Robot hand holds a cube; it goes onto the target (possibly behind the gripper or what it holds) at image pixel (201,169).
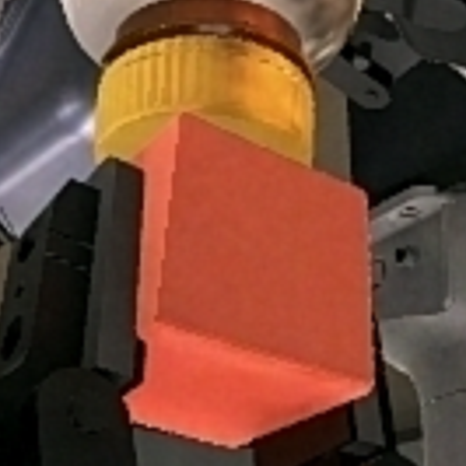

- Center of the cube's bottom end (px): [217, 201]
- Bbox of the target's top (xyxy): [95, 113, 309, 214]
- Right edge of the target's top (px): [309, 173]
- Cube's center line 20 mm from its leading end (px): [209, 308]
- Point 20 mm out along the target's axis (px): [196, 274]
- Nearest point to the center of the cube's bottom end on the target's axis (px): [199, 213]
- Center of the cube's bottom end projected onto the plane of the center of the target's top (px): [219, 156]
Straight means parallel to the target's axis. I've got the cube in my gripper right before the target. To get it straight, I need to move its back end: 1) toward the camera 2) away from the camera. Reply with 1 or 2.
2
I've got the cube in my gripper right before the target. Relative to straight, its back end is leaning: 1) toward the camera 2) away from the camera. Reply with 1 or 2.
1
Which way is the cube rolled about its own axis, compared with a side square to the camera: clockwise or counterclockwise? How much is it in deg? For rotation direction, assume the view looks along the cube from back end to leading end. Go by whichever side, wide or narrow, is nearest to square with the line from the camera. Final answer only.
31° clockwise
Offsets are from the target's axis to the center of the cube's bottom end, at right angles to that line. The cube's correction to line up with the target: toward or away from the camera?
Away
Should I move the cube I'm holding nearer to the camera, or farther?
I should move it farther.
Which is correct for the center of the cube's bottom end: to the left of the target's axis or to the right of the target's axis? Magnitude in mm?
3 mm right
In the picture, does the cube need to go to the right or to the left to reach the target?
It needs to go to the left.
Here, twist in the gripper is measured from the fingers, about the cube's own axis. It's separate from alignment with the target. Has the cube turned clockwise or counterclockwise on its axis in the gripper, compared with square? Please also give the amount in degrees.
1° counterclockwise
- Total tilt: 7°
